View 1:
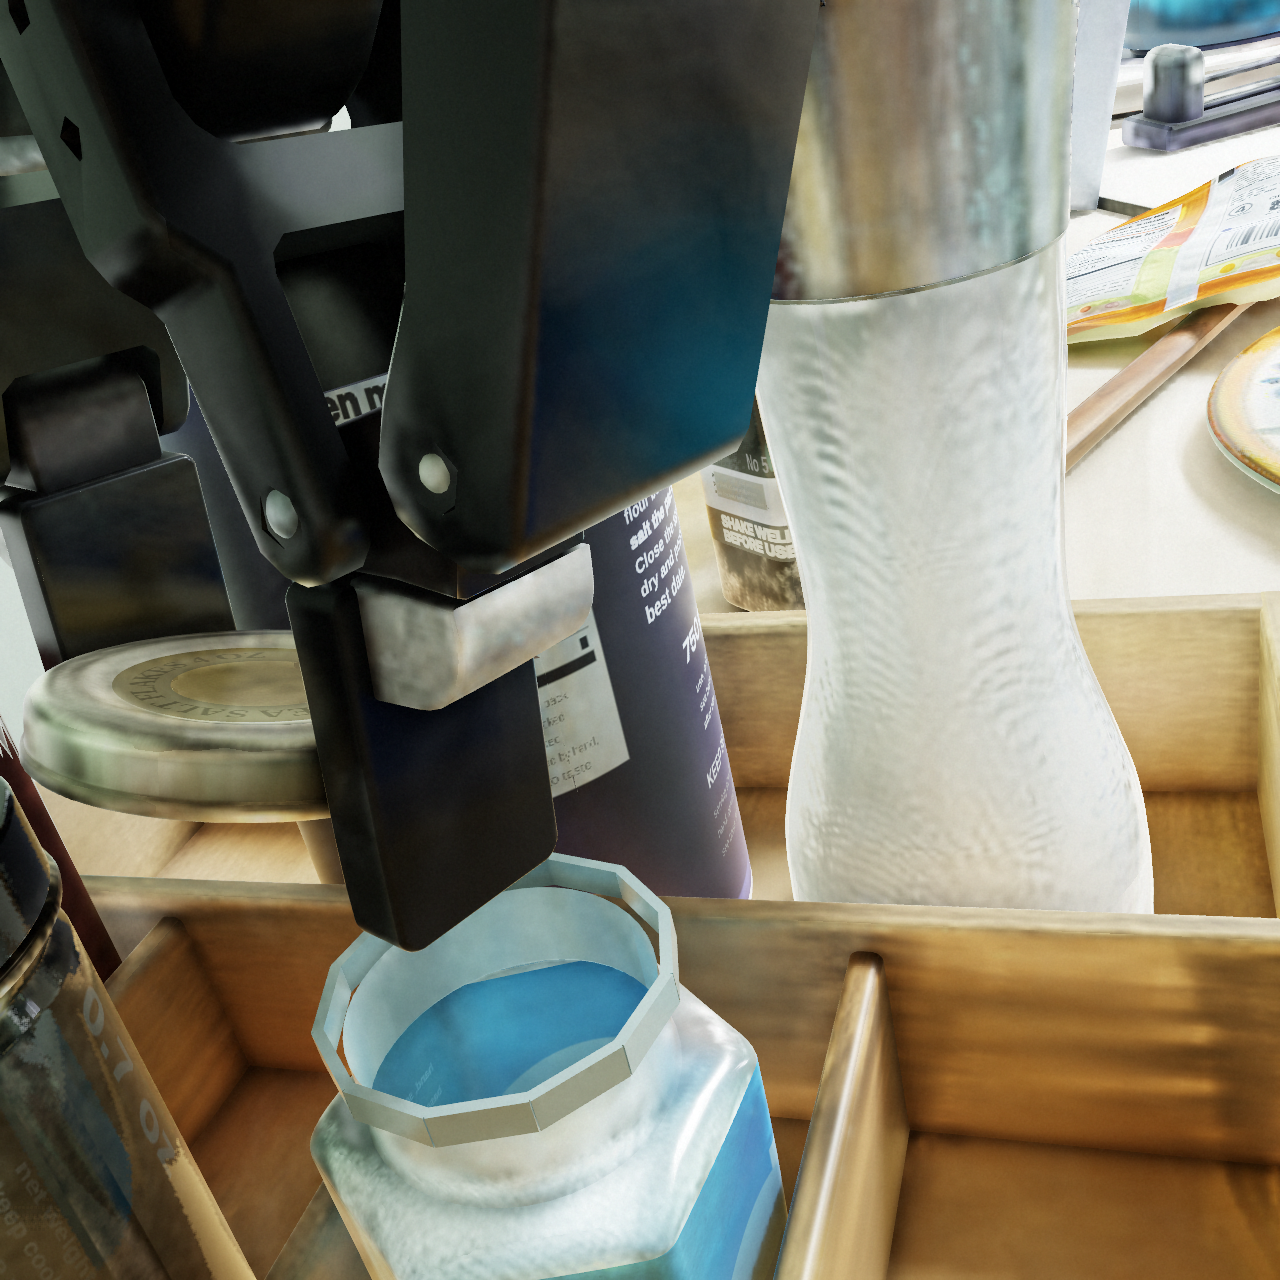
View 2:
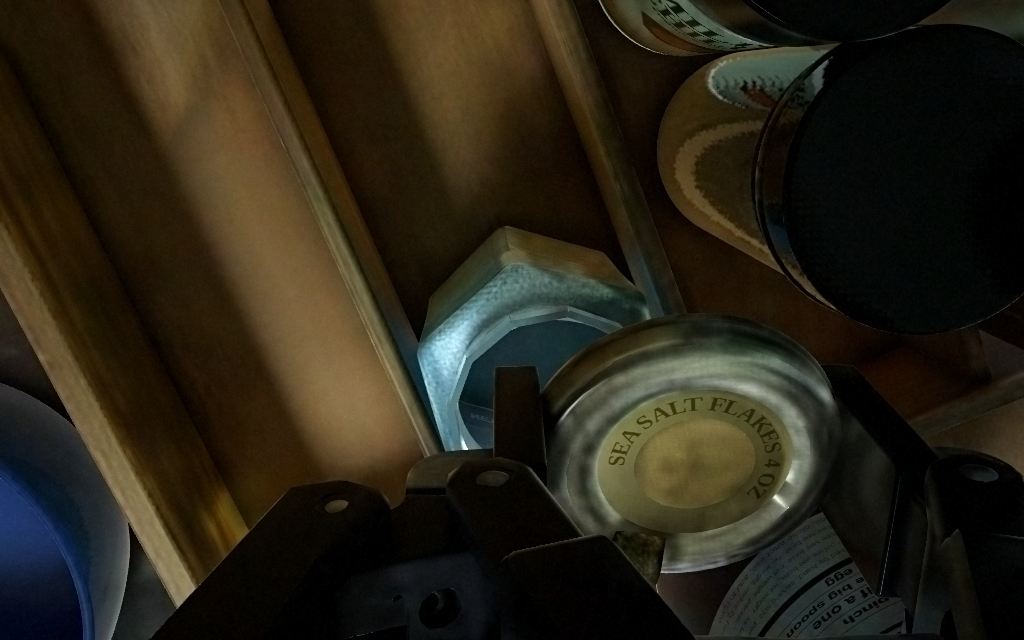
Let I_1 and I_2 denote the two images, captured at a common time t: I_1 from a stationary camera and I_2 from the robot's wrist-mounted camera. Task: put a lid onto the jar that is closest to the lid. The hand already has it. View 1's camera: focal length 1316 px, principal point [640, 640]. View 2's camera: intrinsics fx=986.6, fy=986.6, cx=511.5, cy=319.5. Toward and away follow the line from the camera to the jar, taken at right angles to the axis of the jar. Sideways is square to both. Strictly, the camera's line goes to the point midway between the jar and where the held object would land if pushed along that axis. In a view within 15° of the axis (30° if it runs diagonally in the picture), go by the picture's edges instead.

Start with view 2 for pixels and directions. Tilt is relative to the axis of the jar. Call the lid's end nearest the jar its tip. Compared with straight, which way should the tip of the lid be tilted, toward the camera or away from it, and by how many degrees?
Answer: Away from the camera, 18°
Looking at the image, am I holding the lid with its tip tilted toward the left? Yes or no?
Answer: No
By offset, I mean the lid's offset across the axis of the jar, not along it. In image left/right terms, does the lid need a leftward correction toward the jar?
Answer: Yes
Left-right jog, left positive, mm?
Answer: 17.6 mm
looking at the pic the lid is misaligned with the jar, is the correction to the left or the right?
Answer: to the left
